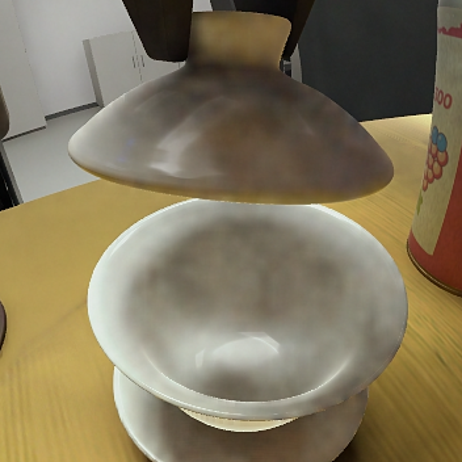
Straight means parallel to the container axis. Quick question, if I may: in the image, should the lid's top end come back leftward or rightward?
It should come back 5° leftward.
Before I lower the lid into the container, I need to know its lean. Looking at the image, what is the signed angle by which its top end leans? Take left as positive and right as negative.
-5°
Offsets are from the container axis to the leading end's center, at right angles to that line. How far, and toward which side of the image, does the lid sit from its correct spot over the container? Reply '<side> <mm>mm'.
left 4mm
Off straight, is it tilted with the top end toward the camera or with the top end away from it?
Top away
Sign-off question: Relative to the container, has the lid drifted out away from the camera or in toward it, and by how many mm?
Out away from the camera, 6 mm
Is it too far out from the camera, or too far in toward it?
Too far out from the camera, 6 mm.
